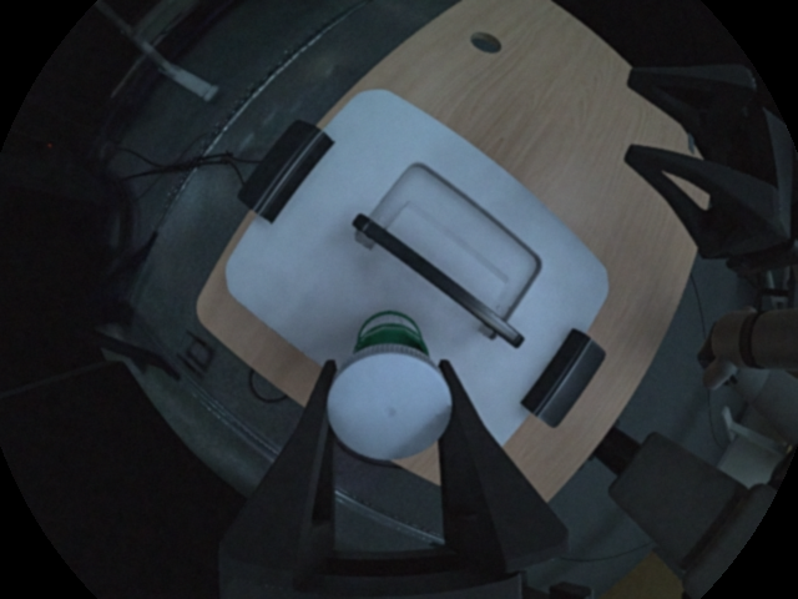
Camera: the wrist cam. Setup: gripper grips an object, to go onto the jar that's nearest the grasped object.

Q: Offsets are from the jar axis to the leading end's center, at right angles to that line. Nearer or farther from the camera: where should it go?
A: nearer

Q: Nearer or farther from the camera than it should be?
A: farther

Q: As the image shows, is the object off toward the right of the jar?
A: No

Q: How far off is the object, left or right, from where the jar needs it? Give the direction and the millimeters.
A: 1.5 mm left
